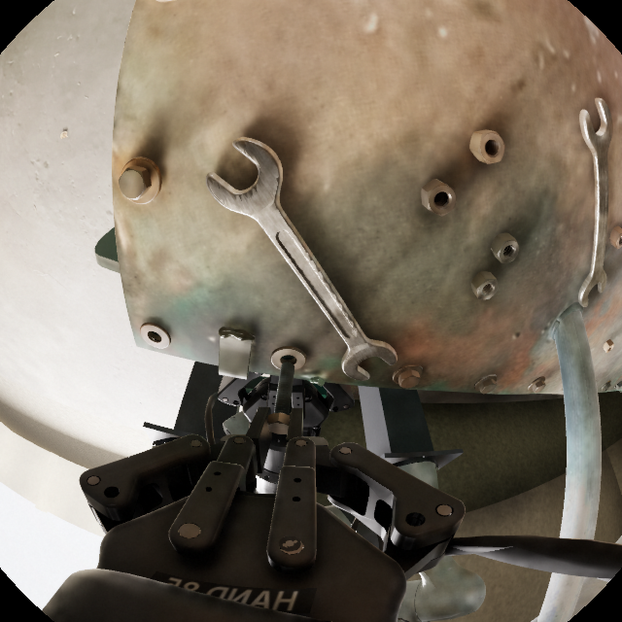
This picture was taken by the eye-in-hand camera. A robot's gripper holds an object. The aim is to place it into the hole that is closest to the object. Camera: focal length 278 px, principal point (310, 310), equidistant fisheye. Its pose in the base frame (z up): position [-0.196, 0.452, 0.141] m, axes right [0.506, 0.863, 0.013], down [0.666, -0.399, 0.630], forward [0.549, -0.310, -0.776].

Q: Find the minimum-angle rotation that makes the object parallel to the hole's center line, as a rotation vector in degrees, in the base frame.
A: [-3, 2, 0]
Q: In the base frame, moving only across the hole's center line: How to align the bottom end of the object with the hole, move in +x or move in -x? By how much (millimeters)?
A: -x, 1 mm
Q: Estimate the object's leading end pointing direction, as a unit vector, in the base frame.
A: [0.04, 0.05, -1.00]
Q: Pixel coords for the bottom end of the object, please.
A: (288, 365)
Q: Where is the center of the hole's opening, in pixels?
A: (288, 360)
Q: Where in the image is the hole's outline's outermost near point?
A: (288, 354)
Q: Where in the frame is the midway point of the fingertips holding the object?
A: (281, 422)
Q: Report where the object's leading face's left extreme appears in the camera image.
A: (281, 365)
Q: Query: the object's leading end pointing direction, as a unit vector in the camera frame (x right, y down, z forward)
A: [0.05, -0.62, 0.78]
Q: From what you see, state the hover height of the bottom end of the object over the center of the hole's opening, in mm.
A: 3 mm
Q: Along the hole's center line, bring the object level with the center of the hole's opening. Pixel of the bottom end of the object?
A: (288, 361)
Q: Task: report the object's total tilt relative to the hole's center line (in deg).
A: 3°
